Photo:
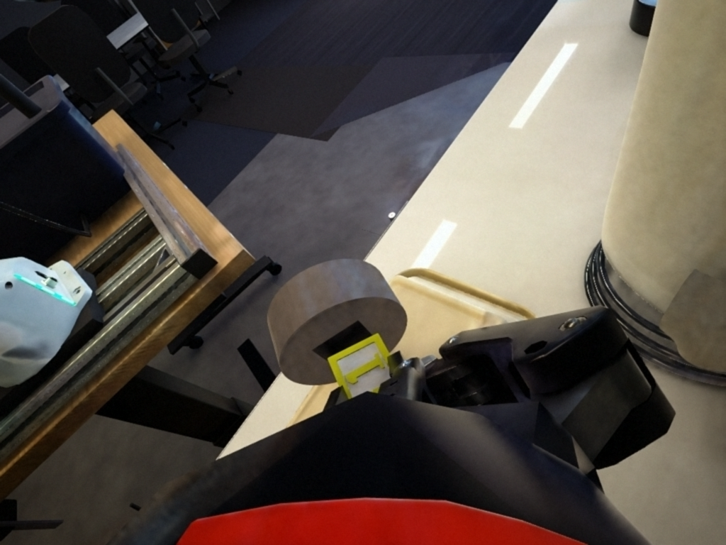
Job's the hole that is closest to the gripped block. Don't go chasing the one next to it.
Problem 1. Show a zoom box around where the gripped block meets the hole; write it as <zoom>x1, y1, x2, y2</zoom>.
<zoom>290, 260, 440, 410</zoom>
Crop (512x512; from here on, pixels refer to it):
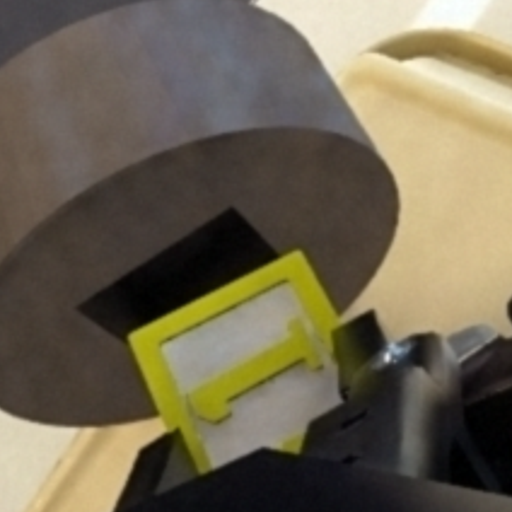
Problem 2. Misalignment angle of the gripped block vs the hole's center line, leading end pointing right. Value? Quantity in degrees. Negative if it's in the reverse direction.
-1
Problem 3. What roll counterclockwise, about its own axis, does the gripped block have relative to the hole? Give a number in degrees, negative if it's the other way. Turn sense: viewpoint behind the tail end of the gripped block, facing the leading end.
-13
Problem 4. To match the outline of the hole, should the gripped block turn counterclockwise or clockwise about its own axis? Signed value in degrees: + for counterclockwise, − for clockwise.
+13
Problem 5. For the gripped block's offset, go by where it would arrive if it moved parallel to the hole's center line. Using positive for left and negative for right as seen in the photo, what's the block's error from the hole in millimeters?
-3.0 mm
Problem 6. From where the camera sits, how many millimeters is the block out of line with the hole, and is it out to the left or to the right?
3.0 mm, to the right
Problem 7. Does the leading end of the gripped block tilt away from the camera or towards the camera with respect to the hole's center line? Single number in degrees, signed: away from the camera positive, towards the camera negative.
-2
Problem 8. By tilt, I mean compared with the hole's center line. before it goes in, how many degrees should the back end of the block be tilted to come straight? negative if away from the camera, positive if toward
+2°
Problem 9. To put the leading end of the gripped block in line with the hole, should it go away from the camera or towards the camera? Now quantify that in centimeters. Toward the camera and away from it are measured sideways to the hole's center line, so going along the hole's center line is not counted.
1.06 cm away
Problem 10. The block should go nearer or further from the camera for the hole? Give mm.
Further, 10.6 mm.
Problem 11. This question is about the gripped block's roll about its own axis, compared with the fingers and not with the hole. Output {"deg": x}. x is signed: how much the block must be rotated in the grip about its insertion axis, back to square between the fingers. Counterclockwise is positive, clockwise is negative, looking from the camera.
{"deg": 10}
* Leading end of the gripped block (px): (233, 333)
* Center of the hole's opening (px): (195, 293)
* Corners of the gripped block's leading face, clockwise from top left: (127, 335), (299, 248), (324, 332), (173, 410)
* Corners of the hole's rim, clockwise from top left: (73, 308), (232, 205), (304, 280), (163, 370)
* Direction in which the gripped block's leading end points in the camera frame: [-0.41, -0.67, 0.62]
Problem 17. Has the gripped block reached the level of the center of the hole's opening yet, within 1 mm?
No
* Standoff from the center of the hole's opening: 1.60 cm
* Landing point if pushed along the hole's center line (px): (197, 256)
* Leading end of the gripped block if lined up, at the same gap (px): (229, 369)
